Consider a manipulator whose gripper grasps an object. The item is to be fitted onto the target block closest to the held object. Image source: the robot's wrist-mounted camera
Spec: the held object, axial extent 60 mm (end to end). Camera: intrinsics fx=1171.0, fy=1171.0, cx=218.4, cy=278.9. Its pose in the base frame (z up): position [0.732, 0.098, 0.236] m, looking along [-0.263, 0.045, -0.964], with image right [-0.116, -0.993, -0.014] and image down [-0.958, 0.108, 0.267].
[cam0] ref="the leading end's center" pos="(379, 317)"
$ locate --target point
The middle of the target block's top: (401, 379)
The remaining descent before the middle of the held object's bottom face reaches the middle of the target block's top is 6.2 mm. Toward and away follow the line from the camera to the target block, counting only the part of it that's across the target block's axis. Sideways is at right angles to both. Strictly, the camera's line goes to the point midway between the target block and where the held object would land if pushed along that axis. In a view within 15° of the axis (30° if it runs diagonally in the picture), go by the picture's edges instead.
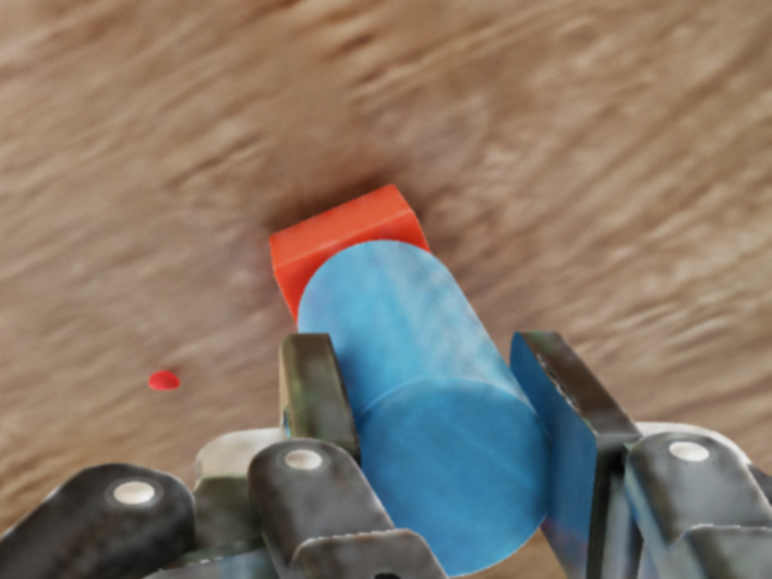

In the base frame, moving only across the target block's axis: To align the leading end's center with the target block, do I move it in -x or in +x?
-x
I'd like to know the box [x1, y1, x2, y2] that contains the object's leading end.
[297, 238, 461, 392]
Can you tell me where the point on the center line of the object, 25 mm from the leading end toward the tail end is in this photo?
(401, 374)
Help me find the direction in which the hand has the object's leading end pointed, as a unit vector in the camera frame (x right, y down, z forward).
[-0.01, -0.33, 0.94]
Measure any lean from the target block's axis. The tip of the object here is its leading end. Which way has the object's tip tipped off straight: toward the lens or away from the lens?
Toward the lens, by 4.3°.
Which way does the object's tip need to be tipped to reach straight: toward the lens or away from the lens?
Away from the lens, by 4.3°.
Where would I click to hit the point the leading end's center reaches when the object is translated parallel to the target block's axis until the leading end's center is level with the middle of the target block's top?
(375, 307)
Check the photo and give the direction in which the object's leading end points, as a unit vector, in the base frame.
[0.07, 0.02, -1.00]
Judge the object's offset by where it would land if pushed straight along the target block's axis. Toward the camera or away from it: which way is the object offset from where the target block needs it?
Toward
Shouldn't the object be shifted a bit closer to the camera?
No
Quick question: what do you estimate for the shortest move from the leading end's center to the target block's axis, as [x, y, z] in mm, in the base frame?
[-14.6, -3.6, 0.0]
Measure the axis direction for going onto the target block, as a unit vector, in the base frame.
[0.00, 0.00, -1.00]
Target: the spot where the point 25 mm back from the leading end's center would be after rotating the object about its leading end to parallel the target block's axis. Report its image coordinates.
(398, 364)
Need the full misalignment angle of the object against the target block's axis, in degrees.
4.3
